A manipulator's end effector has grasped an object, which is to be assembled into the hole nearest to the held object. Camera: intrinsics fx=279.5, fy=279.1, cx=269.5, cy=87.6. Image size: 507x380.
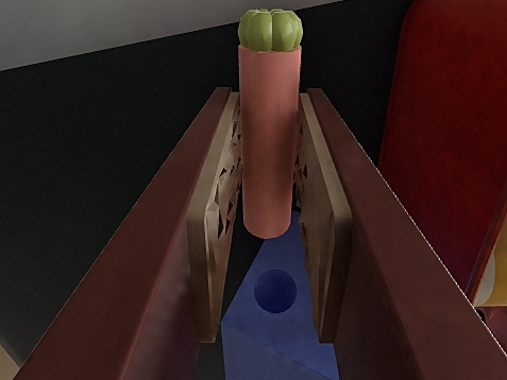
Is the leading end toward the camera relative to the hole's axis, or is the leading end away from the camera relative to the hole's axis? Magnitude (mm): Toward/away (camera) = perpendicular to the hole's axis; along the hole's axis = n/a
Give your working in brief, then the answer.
Leading end at [267, 222], hole at [275, 289]
Gap along the axis ≈ 33.6 mm
Pushed straight in, it lands at [266, 306]
Its miss has a component of 16.6 px toward the camera
Scale that way ≈ 3.29 px/mm
Offset = 16.6 / 3.29 = 5.0 mm
Answer: 5.0 mm toward

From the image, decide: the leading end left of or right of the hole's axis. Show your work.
Leading end at [267, 222], hole at [275, 289]
Gap along the axis ≈ 33.6 mm
Pushed straight in, it lands at [266, 306]
Its miss has a component of 8.2 px left
Scale that way ≈ 3.14 px/mm
Offset = 8.2 / 3.14 = 2.6 mm
Answer: left

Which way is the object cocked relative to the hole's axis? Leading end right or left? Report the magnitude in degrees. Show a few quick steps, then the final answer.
Leading end at [267, 222]
50 mm back along its center line: [270, 36]
If it were straight, that would be at [267, 36]
The difference has a component of 3.0 px right
At about 4.83 px/mm, that's 3.0 / 4.83 = 0.6 mm
Its back end leans asin(0.6 / 50) = 1° that way, so its leading end points left
Answer: 1 deg left
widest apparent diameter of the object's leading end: 47 px
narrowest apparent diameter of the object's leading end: 37 px
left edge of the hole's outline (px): [253, 289]
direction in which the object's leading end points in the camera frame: [-0.02, 0.94, 0.34]
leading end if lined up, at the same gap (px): [276, 208]
